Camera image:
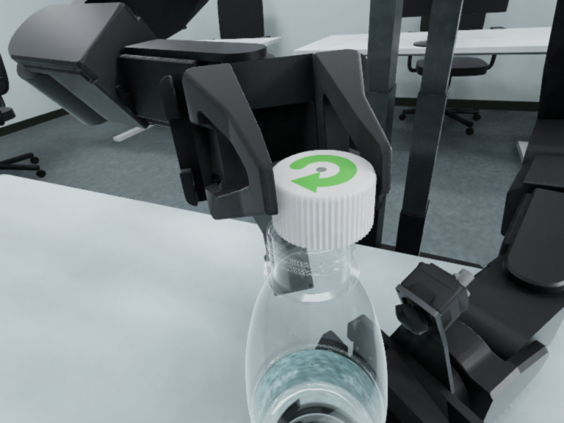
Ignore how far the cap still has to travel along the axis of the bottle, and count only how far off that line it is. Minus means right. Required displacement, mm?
4.1 mm
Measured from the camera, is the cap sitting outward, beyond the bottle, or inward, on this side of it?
Outward
